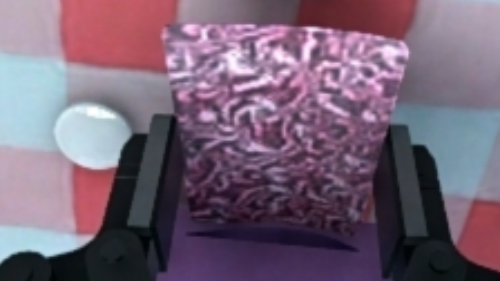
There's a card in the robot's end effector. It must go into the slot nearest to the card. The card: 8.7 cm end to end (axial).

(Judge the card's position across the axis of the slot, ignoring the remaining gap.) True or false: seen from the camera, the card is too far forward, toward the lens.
False
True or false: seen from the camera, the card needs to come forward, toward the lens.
True
